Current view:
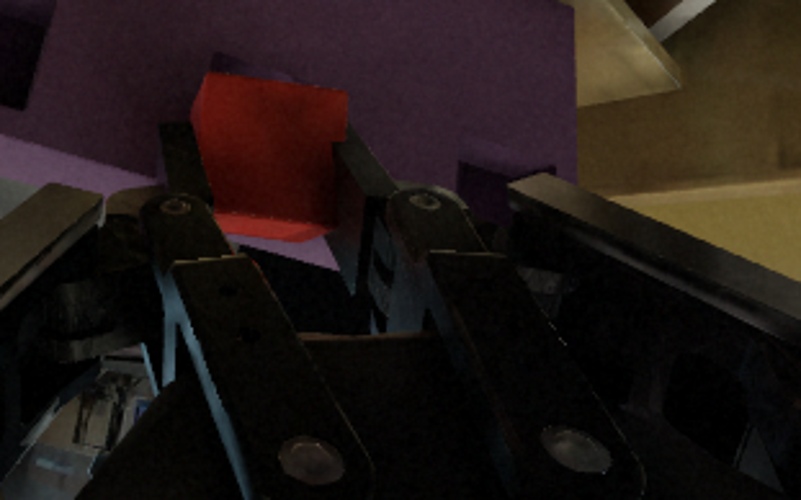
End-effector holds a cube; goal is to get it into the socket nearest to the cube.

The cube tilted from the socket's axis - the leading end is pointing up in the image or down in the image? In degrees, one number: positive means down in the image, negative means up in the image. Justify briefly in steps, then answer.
Leading end at (245, 174)
20 mm back along its center line: (263, 157)
If it were straight, that would be at (282, 150)
The difference has a component of 7.9 px down in the image
At about 4.51 px/mm, that's 7.9 / 4.51 = 1.8 mm
Its rear end leans asin(1.8 / 20) = 5° that way, so its leading end points up in the image
=> -5
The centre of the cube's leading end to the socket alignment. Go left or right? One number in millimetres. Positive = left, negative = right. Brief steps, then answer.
Leading end at (245, 174), socket at (261, 122)
Gap along the axis ≈ 6.6 mm
Pushed straight in, it lands at (235, 181)
Its miss has a component of 28.9 px left
Scale that way ≈ 3.73 px/mm
Offset = 28.9 / 3.73 = 7.7 mm
=> -7.7
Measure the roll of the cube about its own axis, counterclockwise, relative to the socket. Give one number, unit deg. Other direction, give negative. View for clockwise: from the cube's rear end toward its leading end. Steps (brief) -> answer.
Across its leading end, its midline runs from (183, 165) to (307, 183)
Matched to the socket, that would run from (184, 160) to (307, 188)
So it's rolled about 5° counterclockwise
=> 5
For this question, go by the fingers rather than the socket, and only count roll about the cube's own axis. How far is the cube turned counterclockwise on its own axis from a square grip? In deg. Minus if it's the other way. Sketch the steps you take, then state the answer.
Across its leading end, its midline runs from (183, 165) to (307, 183)
Square in the fingers, that would run from (183, 175) to (307, 173)
So it's rolled about 9° clockwise
=> -9
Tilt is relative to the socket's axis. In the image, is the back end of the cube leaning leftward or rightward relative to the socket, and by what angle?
Leftward, 13°
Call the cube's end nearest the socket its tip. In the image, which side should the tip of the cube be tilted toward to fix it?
Left
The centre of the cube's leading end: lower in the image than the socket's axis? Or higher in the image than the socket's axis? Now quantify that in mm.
16.0 mm lower
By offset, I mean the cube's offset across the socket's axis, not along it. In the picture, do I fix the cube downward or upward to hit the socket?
Fix it upward in the picture.
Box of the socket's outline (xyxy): [192, 50, 324, 197]
